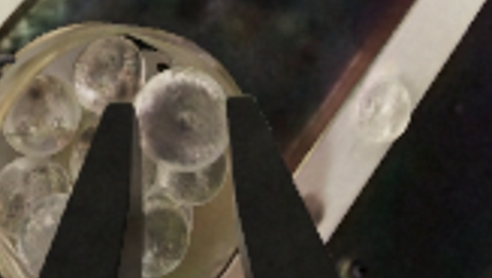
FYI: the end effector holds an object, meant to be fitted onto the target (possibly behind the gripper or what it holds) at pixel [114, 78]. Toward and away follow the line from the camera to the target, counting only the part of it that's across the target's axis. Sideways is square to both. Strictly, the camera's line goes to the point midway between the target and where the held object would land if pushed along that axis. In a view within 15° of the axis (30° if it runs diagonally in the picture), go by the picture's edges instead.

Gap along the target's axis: 34.7 mm
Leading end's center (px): (183, 118)
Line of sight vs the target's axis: 21°
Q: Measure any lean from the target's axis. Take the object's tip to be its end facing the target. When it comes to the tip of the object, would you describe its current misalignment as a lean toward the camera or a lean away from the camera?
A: Away
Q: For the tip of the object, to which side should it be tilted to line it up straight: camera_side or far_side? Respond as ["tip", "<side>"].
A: ["tip", "camera_side"]
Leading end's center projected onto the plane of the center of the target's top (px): (115, 79)
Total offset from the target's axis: 0.2 mm
